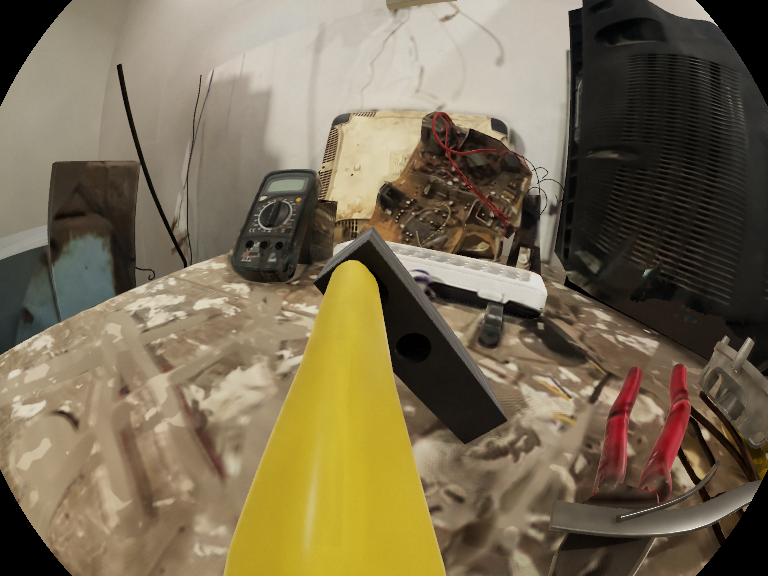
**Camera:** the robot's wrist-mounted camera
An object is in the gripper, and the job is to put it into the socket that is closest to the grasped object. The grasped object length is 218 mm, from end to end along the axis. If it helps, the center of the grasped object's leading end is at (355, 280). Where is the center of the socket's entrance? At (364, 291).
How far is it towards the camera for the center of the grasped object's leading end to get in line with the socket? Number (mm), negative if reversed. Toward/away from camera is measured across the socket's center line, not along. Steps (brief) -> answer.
Leading end at (355, 280), socket at (364, 291)
Gap along the axis ≈ 2.6 mm
Pushed straight in, it lands at (355, 277)
Its miss has a component of 11.1 px towards the camera
Scale that way ≈ 2.82 px/mm
Offset = 11.1 / 2.82 = 3.9 mm
Answer: -3.9
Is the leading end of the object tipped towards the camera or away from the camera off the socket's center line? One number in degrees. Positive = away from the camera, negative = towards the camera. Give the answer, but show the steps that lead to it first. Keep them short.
Leading end at (355, 280)
50 mm back along its center line: (347, 384)
If it were straight, that would be at (327, 377)
The difference has a component of 3.4 px away from the camera
At about 4.49 px/mm, that's 3.4 / 4.49 = 0.8 mm
Its back end leans asin(0.8 / 50) = 1° that way, so its leading end points towards the camera
Answer: -1
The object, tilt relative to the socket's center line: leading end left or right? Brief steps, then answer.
Leading end at (355, 280)
50 mm back along its center line: (347, 384)
If it were straight, that would be at (327, 377)
The difference has a component of 21.1 px right
At about 5.93 px/mm, that's 21.1 / 5.93 = 3.6 mm
Its back end leans asin(3.6 / 50) = 4° that way, so its leading end points left
Answer: left
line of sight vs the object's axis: 21°
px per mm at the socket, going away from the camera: 2.8
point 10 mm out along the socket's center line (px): (362, 303)
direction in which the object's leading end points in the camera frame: [-0.06, -0.38, 0.92]
